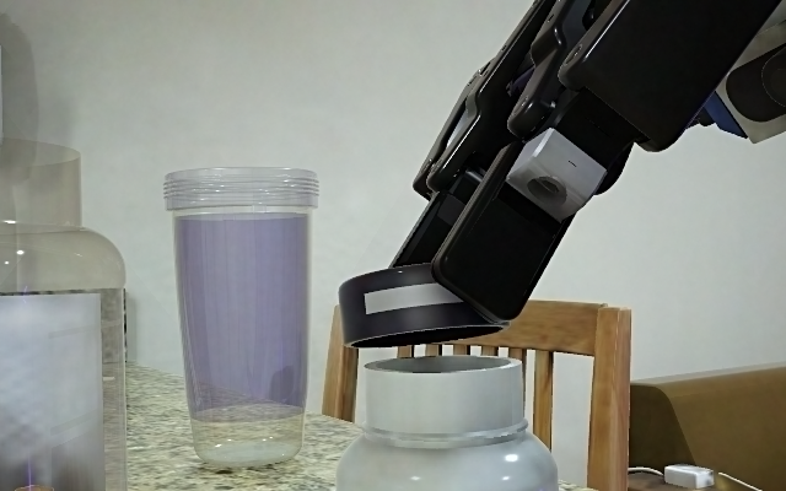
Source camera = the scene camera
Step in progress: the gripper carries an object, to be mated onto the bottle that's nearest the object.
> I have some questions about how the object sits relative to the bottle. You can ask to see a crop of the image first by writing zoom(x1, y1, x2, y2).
zoom(290, 130, 640, 480)
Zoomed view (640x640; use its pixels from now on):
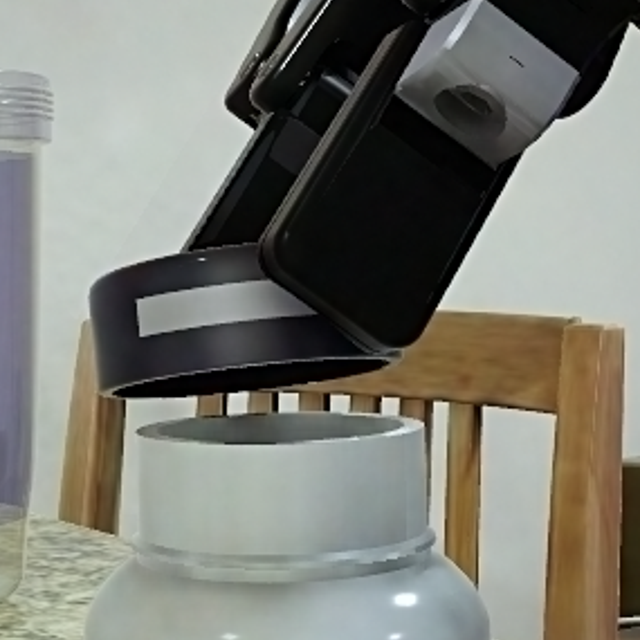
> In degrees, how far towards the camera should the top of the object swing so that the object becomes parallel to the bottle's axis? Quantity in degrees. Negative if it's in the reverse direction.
10
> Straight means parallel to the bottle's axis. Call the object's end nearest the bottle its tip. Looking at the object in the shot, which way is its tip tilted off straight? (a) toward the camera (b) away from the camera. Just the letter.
a
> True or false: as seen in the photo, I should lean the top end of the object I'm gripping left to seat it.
False
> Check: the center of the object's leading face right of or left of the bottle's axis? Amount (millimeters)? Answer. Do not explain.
3.4 mm left
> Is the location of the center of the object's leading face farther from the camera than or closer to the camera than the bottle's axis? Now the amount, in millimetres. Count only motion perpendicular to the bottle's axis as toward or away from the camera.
Can't tell exactly from this view: probably between 6.0 mm farther and 17.0 mm farther. A closer look or another angle would help.
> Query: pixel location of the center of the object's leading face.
x=250, y=379
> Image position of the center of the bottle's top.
x=279, y=426
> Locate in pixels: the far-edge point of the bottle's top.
x=277, y=411
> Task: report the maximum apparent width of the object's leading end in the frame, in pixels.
307
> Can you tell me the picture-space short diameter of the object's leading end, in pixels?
27
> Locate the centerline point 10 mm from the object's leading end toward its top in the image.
x=242, y=303
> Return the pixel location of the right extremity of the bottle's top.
x=425, y=422
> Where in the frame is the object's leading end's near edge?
x=246, y=364
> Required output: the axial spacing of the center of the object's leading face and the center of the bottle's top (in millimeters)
5.3
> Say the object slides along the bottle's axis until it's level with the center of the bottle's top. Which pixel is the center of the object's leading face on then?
x=252, y=420
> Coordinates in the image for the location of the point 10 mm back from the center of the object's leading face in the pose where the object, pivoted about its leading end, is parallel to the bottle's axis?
x=248, y=302
